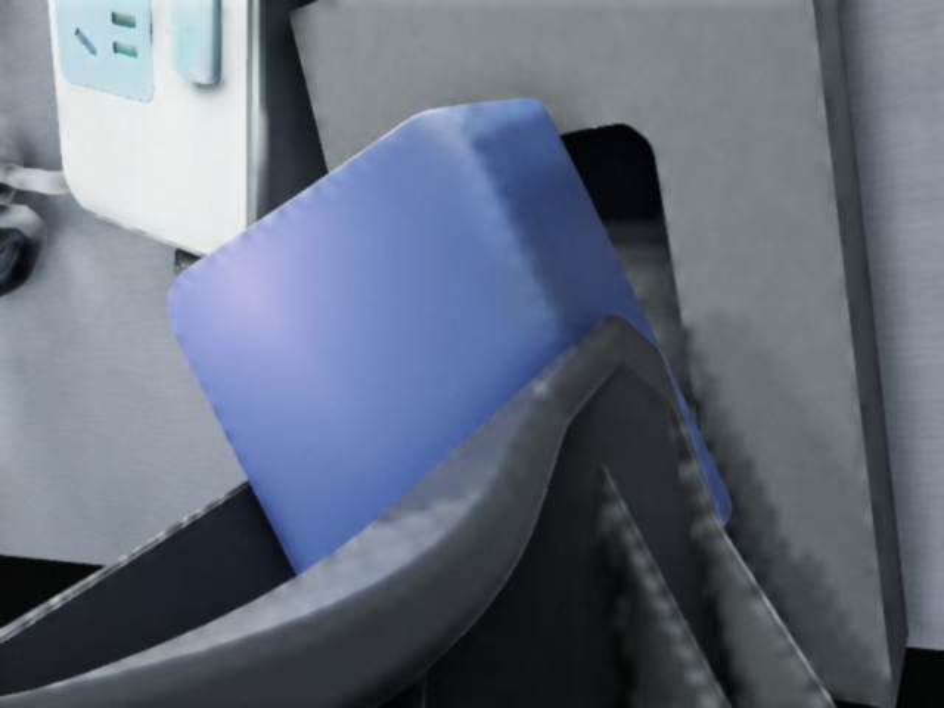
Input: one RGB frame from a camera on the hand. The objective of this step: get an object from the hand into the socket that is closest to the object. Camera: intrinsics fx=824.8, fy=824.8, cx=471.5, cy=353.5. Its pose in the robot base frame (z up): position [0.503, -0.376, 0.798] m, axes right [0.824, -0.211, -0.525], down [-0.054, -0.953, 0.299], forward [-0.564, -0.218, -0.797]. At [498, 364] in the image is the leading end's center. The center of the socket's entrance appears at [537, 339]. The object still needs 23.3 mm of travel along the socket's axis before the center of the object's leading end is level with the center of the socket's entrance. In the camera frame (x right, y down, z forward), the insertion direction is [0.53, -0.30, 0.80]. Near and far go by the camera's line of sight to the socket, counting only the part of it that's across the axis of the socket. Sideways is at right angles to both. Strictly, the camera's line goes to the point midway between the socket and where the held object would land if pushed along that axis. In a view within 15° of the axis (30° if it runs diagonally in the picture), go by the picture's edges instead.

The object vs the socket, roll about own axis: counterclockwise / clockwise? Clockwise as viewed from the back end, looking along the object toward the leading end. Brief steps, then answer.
Across its leading end, its midline runs from [403, 167] to [589, 554]
Matched to the socket, that would run from [453, 146] to [538, 559]
So it's rolled about 16° counterclockwise
=> counterclockwise

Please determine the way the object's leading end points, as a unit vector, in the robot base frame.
[-0.09, -0.01, -1.00]

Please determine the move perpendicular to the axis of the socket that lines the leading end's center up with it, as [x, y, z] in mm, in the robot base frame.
[-5.1, -2.2, 0.0]

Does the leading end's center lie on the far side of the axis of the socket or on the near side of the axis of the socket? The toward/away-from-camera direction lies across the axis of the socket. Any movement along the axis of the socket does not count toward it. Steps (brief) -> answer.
Leading end at [498, 364], socket at [537, 339]
Gap along the axis ≈ 23.3 mm
Pushed straight in, it lands at [558, 327]
Its miss has a component of 24.0 px to the near side
Scale that way ≈ 4.33 px/mm
Offset = 24.0 / 4.33 = 5.5 mm
=> near side

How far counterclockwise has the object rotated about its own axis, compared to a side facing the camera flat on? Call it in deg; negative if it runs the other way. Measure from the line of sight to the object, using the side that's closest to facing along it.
-10

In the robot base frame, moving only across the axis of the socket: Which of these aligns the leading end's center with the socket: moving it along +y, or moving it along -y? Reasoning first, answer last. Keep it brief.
Move toward the bottom of the picture ≈ -0.1 mm, along [0.40, -0.92, 0.00]
Move to the far side ≈ 5.5 mm, along [-0.92, -0.40, 0.00]
y: -0.1 × -0.92 + 5.5 × -0.4 = -2.1 mm
=> -y

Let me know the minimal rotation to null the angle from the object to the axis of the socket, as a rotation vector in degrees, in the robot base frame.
[1, -5, 0]

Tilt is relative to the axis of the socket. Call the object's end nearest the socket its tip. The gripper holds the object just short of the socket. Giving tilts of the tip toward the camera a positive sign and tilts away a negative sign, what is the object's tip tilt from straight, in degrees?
-5°

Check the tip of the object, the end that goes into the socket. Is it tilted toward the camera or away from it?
Away from it

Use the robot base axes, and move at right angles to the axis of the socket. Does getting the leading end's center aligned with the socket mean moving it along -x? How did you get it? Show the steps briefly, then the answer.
Move toward the bottom of the picture ≈ -0.1 mm, along [0.40, -0.92, 0.00]
Move to the far side ≈ 5.5 mm, along [-0.92, -0.40, 0.00]
x: -0.1 × 0.4 + 5.5 × -0.92 = -5.1 mm
=> yes
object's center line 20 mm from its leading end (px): [442, 402]
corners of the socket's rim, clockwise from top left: [378, 176], [648, 113], [714, 521], [456, 505]
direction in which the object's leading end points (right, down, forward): [0.45, -0.28, 0.85]
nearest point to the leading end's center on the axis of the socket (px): [476, 377]
